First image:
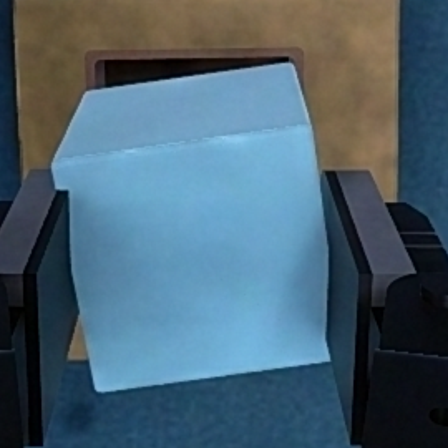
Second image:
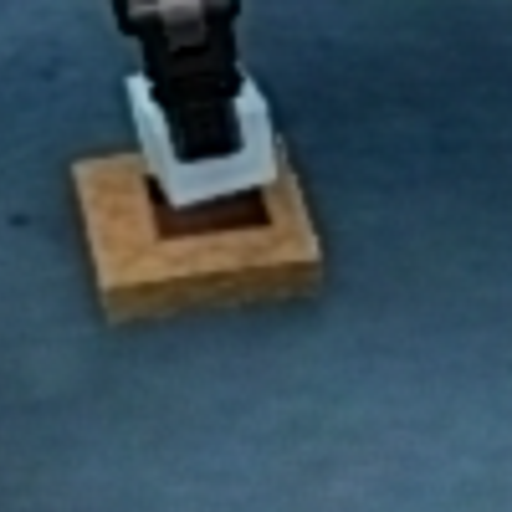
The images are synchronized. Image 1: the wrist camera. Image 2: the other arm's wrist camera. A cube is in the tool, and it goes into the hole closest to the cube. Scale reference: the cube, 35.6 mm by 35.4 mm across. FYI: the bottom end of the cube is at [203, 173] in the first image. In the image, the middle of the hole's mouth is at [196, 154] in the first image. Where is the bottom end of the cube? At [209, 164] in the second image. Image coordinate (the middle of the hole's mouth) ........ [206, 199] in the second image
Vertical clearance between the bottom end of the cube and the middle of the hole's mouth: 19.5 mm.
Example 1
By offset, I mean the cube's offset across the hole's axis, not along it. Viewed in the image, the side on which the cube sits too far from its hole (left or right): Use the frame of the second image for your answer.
Right
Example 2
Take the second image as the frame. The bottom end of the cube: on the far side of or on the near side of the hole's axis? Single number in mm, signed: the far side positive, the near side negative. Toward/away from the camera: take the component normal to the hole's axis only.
-1.5
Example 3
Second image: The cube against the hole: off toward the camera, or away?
toward the camera
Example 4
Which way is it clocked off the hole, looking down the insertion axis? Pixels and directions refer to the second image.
Counterclockwise
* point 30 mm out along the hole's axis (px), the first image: [192, 199]
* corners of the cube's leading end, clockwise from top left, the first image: [83, 90], [293, 60], [319, 253], [119, 281]
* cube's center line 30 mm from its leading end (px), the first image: [200, 245]
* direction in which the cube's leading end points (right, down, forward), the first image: [-0.02, -0.24, 0.97]
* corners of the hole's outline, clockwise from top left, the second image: [143, 176], [251, 161], [271, 225], [160, 240]
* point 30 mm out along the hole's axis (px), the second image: [202, 141]
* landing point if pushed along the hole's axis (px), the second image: [211, 202]
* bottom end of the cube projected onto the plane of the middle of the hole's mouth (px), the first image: [205, 147]
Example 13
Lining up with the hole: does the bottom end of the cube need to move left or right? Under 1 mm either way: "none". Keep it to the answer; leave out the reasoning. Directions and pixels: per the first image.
left
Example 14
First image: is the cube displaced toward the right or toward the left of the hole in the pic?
toward the right
